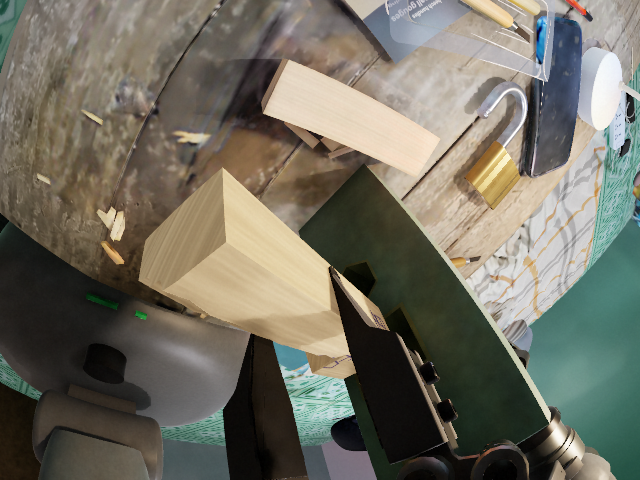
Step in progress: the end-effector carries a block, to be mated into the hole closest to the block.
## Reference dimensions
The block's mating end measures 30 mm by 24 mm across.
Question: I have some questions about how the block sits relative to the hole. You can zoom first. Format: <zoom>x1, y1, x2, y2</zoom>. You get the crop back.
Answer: <zoom>150, 120, 510, 480</zoom>
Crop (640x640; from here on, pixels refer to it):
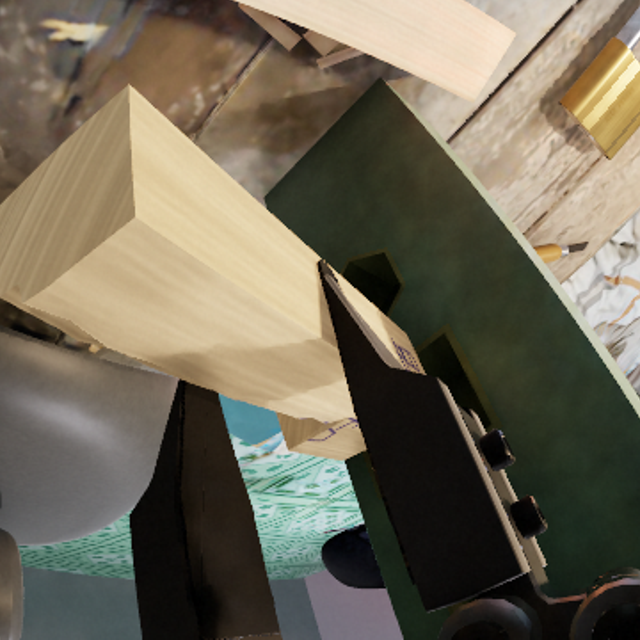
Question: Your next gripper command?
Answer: Swing the block's tail end 4.3 degrees down in the image and 14.6 degrees away from the camera, pivoting on its leading end. Shift the block 9.3 mm toward the camera. Then guide it straight in.
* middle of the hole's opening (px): (414, 413)
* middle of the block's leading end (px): (375, 397)
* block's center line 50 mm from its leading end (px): (271, 346)
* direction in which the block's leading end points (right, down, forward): [0.50, 0.49, 0.72]
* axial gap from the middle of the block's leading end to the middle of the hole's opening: 6.4 mm
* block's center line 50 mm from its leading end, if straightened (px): (222, 352)
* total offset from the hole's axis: 9.4 mm
